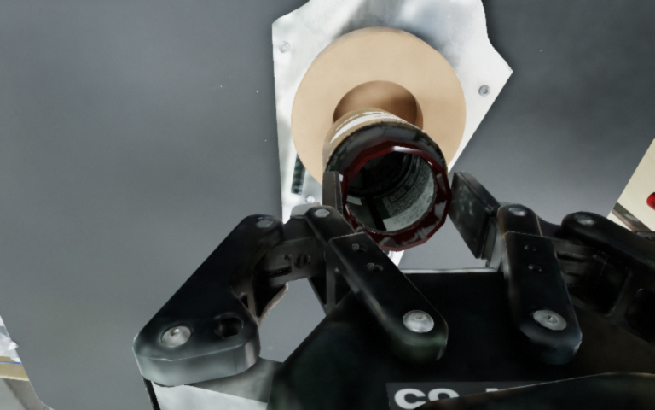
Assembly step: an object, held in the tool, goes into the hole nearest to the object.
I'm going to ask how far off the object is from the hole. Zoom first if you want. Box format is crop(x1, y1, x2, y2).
crop(160, 0, 500, 340)
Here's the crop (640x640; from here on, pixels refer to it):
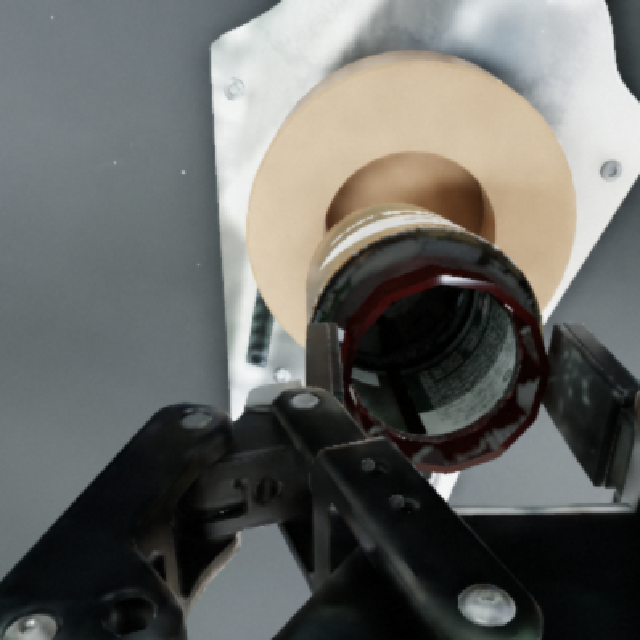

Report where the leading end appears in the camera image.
[388, 287]

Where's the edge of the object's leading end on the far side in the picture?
[400, 361]

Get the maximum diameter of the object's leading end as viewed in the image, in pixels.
160

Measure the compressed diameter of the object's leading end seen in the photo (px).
153

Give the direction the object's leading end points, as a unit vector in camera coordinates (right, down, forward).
[-0.02, -0.32, 0.95]

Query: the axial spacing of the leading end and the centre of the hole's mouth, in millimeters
16.0

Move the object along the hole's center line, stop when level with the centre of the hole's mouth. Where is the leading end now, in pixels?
[387, 271]

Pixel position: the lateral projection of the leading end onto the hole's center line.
[410, 253]

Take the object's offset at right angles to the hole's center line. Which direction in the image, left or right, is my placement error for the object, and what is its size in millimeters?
Left, 9.9 mm

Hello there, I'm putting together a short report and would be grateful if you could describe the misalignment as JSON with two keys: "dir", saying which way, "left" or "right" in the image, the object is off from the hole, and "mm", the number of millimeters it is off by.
{"dir": "left", "mm": 9.9}

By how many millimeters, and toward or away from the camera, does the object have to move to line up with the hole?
11.8 mm toward the camera.

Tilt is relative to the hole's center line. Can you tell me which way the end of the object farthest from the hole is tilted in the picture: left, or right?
Right

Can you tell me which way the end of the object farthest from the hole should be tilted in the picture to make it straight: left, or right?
Left

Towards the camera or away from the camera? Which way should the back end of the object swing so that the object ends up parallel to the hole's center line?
Away
